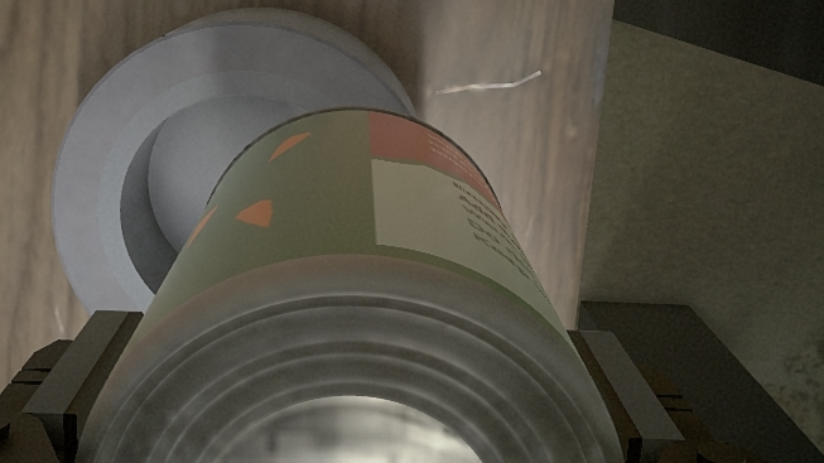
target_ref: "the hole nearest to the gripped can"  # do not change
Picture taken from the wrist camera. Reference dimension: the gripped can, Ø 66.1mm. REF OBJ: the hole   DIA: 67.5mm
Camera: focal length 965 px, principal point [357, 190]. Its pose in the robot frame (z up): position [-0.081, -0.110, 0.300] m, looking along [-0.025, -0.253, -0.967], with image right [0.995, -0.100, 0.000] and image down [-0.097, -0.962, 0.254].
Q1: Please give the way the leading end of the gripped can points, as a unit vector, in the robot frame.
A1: [0.00, -0.01, -1.00]
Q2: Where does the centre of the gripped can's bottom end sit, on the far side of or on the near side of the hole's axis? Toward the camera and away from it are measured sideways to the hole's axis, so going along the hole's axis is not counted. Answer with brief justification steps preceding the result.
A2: Leading end at [353, 257], hole at [245, 218]
Gap along the axis ≈ 52.9 mm
Pushed straight in, it lands at [354, 194]
Its miss has a component of 45.8 px to the near side
Scale that way ≈ 3.59 px/mm
Offset = 45.8 / 3.59 = 12.8 mm
Final answer: Near side
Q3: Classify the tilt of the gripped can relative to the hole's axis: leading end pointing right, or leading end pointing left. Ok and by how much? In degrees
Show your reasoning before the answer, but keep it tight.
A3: Leading end at [353, 257]
50 mm back along its center line: [352, 354]
If it were straight, that would be at [352, 355]
The difference has a component of 0.6 px left
At about 6.08 px/mm, that's 0.6 / 6.08 = 0.1 mm
Its rear end leans asin(0.1 / 50) = 0° that way
Final answer: 0°
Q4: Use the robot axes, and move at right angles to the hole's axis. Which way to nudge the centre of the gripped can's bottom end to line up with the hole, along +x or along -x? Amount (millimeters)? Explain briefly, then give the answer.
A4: Move right ≈ -27.1 mm, along [0.95, -0.31, 0.00]
Move to the far side ≈ 12.8 mm, along [-0.31, -0.95, 0.00]
x: -27.1 × 0.95 + 12.8 × -0.31 = -29.7 mm
Final answer: 29.7 mm -x
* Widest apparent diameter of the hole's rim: 252 px
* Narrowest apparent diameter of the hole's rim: 238 px
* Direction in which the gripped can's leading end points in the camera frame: [0.00, -0.25, 0.97]
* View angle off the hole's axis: 18°
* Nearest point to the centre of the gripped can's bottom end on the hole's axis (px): [218, 287]
